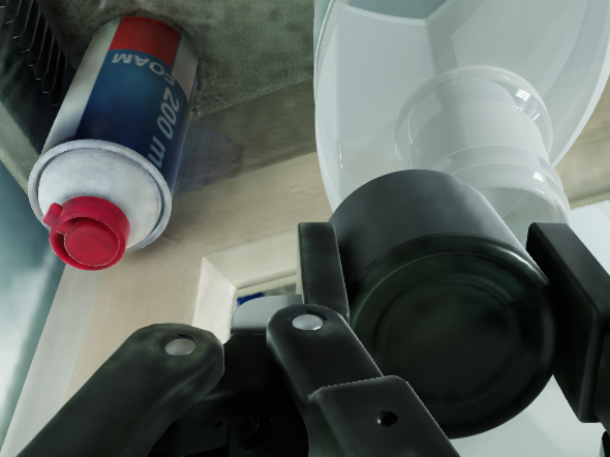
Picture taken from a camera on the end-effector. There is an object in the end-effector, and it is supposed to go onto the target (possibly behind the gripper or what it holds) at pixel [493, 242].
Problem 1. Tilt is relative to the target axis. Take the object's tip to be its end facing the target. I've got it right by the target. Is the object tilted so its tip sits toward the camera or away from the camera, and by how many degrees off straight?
Tip away from the camera, 20°
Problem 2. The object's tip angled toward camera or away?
away
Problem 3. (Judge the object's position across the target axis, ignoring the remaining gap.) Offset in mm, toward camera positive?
7 mm
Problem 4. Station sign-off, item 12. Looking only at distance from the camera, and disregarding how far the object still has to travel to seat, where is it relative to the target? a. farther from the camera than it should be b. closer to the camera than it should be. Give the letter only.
b
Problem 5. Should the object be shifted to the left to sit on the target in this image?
No
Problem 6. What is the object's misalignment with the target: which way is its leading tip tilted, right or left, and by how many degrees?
Left, 8 degrees
